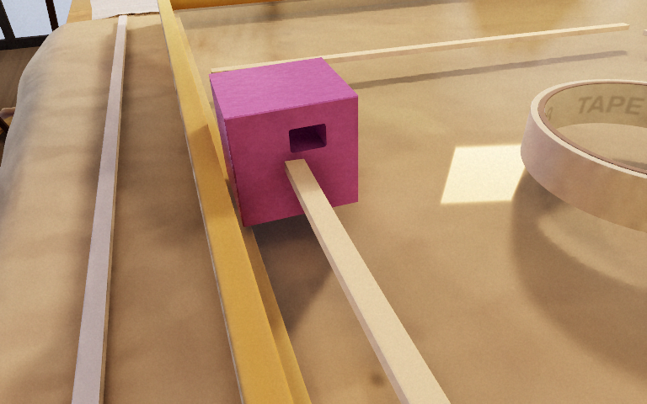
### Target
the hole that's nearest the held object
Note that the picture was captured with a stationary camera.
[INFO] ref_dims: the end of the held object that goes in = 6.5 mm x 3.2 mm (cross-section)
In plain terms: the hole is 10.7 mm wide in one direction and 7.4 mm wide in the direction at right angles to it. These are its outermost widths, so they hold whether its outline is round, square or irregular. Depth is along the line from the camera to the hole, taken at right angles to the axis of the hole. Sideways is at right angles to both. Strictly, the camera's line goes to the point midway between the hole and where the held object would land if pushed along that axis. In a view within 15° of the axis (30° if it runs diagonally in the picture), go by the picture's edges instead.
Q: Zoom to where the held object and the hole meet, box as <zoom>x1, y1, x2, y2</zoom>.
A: <zoom>220, 70, 380, 230</zoom>
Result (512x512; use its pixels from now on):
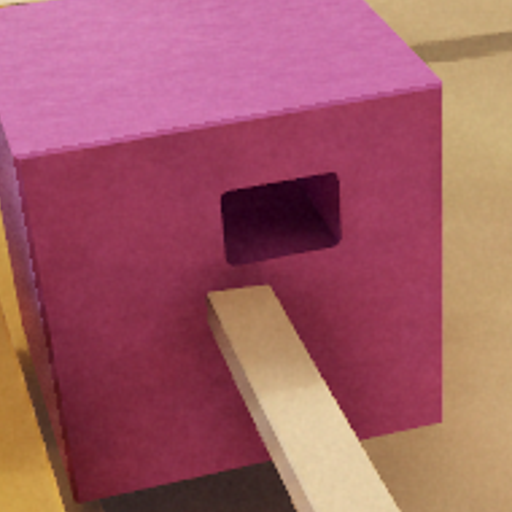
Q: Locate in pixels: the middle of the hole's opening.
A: (282, 219)
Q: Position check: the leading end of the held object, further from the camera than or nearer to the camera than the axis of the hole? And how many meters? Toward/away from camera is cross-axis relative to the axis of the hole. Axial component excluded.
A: further, 0.004 m
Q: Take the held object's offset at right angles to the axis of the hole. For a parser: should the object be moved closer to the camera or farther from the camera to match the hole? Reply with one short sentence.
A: It should be moved closer to the camera.
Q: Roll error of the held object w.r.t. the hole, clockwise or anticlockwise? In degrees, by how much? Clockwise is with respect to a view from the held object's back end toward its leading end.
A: clockwise, 3°
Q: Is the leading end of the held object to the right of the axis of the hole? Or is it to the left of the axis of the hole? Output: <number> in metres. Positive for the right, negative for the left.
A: -0.007
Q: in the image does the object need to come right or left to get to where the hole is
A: right
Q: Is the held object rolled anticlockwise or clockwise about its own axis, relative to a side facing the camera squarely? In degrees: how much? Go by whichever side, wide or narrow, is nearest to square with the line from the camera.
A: clockwise, 26°
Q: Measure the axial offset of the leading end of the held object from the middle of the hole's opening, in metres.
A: 0.002 m
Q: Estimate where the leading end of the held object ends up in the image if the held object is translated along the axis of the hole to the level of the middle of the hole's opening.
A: (233, 293)
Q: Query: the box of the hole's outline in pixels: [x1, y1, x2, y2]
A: [219, 170, 341, 267]
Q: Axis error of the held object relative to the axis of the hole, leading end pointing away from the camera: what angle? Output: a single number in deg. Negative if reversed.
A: 2
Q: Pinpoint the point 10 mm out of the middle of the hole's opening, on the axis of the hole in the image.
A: (315, 273)
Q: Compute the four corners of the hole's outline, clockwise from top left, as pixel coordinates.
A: (219, 192), (338, 170), (341, 245), (226, 267)
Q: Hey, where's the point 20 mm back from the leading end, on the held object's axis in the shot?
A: (307, 416)
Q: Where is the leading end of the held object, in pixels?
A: (238, 304)
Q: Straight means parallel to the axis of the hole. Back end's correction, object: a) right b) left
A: b
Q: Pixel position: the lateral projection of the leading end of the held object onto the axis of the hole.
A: (288, 229)
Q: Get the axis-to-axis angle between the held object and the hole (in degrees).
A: 3°
